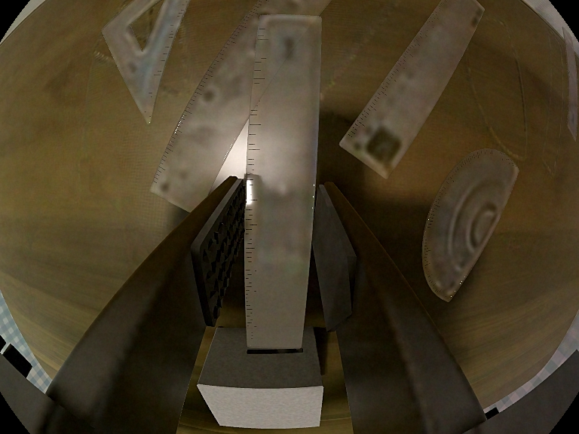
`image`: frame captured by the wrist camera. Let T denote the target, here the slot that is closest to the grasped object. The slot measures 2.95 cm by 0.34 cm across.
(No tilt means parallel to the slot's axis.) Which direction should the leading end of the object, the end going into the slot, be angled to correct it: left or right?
right

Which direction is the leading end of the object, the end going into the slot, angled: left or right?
left

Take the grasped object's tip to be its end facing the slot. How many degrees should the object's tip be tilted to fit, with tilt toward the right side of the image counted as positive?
6.1°

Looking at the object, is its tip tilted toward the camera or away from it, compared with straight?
toward
